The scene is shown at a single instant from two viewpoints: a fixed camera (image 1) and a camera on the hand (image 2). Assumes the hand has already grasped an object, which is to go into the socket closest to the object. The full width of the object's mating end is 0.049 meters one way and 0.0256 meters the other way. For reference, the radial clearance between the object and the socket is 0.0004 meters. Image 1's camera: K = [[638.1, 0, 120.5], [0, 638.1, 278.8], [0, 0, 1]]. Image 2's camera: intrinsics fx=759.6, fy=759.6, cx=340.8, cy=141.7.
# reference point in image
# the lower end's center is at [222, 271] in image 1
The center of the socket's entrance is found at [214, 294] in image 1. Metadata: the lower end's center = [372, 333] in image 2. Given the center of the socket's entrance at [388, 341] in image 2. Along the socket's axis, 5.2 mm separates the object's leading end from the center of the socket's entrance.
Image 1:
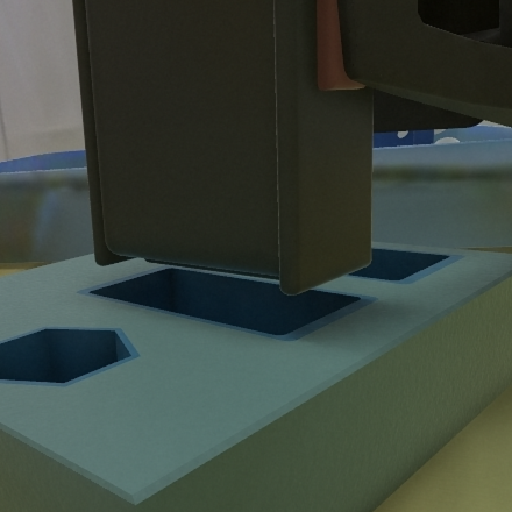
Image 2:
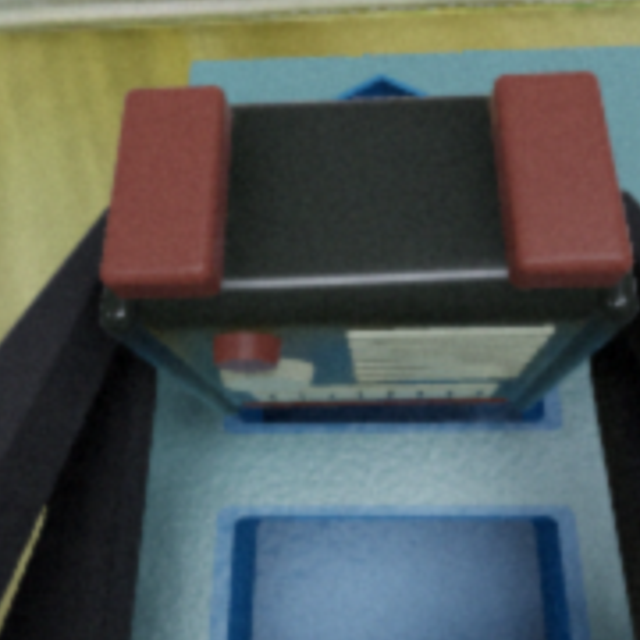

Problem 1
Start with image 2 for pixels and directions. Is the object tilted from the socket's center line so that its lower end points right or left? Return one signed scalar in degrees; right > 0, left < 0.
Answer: 0
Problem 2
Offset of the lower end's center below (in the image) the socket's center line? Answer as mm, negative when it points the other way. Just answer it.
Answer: -0.1
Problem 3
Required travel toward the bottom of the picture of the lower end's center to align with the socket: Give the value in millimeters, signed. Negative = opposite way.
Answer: +0.1
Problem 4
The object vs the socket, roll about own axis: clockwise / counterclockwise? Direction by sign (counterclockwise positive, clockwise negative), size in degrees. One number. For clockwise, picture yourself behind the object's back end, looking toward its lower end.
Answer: +1
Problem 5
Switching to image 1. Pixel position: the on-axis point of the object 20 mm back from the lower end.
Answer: [218, 168]
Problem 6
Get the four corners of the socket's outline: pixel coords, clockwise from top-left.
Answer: [86, 292], [170, 267], [363, 297], [281, 336]
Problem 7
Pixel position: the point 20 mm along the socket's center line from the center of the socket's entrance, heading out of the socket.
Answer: [209, 195]
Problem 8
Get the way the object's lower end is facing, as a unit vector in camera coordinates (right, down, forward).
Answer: [0.08, 0.97, 0.23]
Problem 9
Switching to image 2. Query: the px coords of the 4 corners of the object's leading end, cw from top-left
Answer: [232, 265], [511, 257], [529, 409], [223, 415]
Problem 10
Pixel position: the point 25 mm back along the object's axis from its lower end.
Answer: [369, 291]
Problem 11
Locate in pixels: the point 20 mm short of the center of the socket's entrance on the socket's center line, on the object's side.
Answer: [387, 309]
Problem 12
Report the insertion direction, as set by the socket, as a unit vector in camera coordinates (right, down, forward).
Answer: [0.06, 0.47, 0.88]
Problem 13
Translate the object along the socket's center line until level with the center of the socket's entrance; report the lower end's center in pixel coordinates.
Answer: [373, 341]
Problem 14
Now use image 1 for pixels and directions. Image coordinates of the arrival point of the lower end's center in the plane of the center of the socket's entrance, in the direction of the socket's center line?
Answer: [223, 296]
